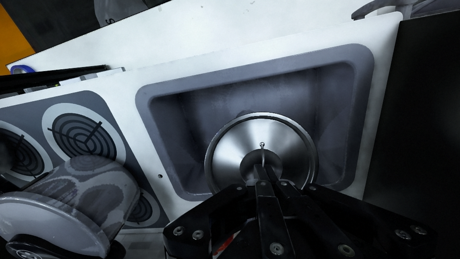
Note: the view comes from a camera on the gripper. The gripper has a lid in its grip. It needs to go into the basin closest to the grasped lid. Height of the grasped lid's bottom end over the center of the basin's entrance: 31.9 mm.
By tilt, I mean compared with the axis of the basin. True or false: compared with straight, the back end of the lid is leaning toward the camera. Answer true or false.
true

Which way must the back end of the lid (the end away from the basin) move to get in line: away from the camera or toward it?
Away from the camera

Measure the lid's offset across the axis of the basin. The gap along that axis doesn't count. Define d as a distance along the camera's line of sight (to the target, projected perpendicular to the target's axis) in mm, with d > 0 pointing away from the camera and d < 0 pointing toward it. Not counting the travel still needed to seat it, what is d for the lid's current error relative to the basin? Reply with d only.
8

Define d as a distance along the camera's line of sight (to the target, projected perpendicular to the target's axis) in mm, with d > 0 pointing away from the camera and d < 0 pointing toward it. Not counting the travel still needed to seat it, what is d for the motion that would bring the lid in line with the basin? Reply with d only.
-8

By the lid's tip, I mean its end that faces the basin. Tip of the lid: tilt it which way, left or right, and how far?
5° to the right

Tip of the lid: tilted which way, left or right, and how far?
5° to the left
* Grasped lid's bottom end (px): [259, 165]
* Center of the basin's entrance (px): [250, 144]
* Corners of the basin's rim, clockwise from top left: [144, 99], [358, 59], [342, 184], [185, 195]
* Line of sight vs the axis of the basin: 31°
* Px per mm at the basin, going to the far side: 0.7
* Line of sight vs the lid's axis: 25°
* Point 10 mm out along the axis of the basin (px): [250, 149]
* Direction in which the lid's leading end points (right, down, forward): [0.03, -0.18, 0.98]
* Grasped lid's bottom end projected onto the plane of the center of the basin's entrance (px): [257, 149]
